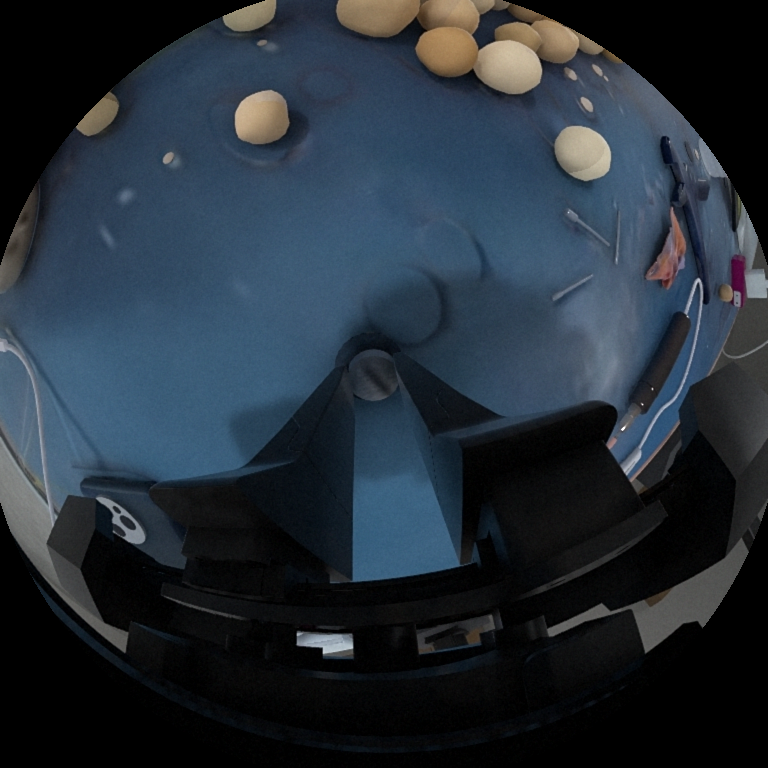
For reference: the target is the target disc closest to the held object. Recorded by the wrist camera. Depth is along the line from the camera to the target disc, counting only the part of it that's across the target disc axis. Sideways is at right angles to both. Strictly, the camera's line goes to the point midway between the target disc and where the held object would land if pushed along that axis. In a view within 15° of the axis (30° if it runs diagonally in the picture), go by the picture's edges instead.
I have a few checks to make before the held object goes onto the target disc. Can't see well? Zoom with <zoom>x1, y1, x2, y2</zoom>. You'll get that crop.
<zoom>290, 280, 440, 430</zoom>
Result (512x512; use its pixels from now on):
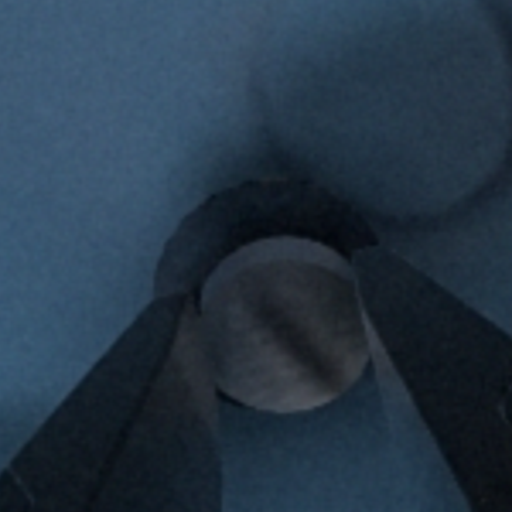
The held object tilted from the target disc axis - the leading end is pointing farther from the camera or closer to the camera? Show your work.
Leading end at (284, 314)
10 mm back along its center line: (286, 358)
If it were straight, that would be at (298, 344)
The difference has a component of 8.4 px farther from the camera
At about 8.44 px/mm, that's 8.4 / 8.44 = 1.0 mm
Its tail end leans asin(1.0 / 10) = 6° that way, so its leading end points closer to the camera
So: closer
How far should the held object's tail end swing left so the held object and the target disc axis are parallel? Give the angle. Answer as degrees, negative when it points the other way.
-11
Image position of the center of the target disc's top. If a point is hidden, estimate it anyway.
(273, 299)
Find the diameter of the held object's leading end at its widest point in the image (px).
169
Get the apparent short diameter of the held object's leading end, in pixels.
147
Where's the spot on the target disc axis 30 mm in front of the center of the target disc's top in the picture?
(319, 398)
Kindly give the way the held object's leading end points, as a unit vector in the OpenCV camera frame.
[-0.06, -0.52, 0.85]
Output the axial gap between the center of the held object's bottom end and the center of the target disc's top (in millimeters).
5.7
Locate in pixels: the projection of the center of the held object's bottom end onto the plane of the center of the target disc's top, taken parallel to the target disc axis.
(277, 298)
